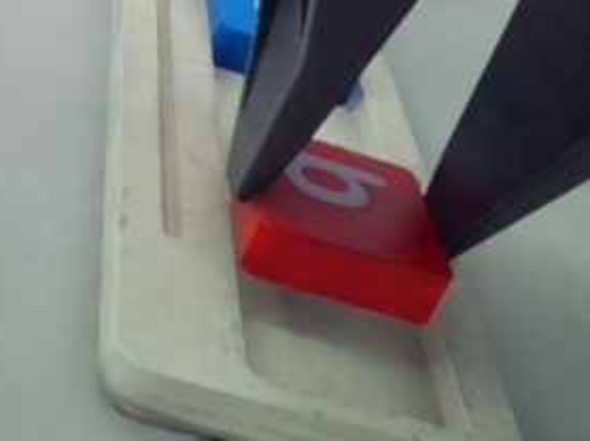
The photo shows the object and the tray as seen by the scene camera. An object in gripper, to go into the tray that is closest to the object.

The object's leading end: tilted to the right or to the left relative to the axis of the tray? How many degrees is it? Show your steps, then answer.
Leading end at (322, 241)
10 mm back along its center line: (348, 190)
If it were straight, that would be at (348, 191)
The difference has a component of 0.0 px to the left
At about 6.45 px/mm, that's 0.0 / 6.45 = 0.0 mm
Its top leans asin(0.0 / 10) = 0° that way
Answer: 0°

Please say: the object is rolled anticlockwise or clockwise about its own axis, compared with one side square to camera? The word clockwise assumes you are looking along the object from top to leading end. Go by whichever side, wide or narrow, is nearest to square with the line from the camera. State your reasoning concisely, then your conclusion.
Across its leading end, its midline runs from (231, 213) to (410, 267)
Square to the camera, that would run from (235, 194) to (411, 288)
So it's rolled about 22° anticlockwise
Answer: Anticlockwise

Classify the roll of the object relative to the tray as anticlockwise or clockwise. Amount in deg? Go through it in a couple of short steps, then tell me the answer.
Across its leading end, its midline runs from (231, 213) to (410, 267)
Matched to the tray, that would run from (231, 213) to (410, 268)
So it's rolled about 1° anticlockwise
Answer: Anticlockwise, 1°

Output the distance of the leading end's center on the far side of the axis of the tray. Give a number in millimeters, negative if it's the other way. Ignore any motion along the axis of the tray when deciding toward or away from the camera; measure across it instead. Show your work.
Leading end at (322, 241), tray at (317, 196)
Gap along the axis ≈ 2.1 mm
Pushed straight in, it lands at (317, 251)
Its miss has a component of 48.4 px nearer to the camera
Scale that way ≈ 2.91 px/mm
Offset = 48.4 / 2.91 = 16.6 mm
Answer: -16.6

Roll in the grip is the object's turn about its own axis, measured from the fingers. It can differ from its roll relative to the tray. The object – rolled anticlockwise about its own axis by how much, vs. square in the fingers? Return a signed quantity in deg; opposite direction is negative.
+1
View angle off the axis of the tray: 62°
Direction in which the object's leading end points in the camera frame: [-0.39, 0.84, 0.37]
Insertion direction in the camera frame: [-0.38, 0.84, 0.38]
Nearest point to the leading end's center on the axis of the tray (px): (321, 186)
